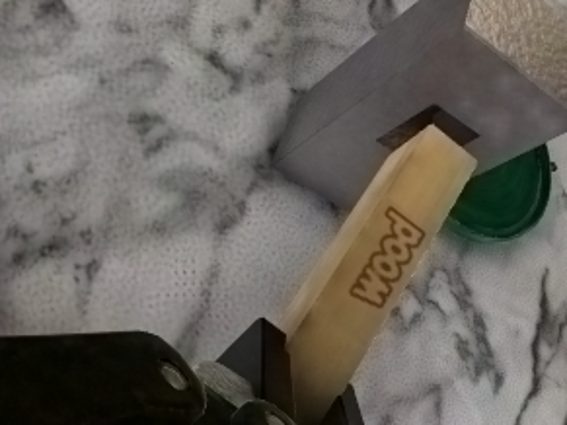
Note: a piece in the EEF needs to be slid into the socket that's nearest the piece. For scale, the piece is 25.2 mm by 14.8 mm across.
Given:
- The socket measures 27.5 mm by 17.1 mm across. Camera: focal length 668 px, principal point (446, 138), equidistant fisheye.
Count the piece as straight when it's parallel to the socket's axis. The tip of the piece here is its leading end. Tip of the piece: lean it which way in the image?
Left

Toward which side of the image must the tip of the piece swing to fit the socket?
Left

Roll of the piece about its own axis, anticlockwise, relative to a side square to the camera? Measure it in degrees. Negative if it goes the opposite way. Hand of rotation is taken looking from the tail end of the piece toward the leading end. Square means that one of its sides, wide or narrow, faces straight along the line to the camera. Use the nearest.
-13

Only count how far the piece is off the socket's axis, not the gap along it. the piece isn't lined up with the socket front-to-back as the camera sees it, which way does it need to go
back, away from the camera

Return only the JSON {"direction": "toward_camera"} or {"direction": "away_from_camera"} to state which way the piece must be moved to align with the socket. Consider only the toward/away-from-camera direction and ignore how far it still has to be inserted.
{"direction": "away_from_camera"}

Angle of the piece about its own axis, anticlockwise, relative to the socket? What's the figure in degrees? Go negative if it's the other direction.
9

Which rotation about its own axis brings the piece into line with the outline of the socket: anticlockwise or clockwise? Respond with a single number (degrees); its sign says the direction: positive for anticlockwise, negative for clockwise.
-9

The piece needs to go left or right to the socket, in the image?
Left

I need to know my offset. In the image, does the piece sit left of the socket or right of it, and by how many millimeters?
Right of it, 3 mm

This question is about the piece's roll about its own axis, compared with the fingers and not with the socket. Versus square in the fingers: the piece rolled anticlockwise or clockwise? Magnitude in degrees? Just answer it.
anticlockwise, 10°

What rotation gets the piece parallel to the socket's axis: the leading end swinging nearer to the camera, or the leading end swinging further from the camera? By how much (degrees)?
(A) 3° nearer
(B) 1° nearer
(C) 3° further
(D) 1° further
C

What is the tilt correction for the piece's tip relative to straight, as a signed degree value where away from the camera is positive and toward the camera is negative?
+3°
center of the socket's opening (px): (426, 138)
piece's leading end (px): (432, 157)
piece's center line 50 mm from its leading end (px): (327, 324)
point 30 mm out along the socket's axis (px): (403, 230)
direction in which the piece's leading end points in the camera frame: [0.45, -0.72, 0.53]

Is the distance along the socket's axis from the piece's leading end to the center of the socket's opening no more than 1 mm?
no
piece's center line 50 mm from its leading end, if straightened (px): (386, 345)
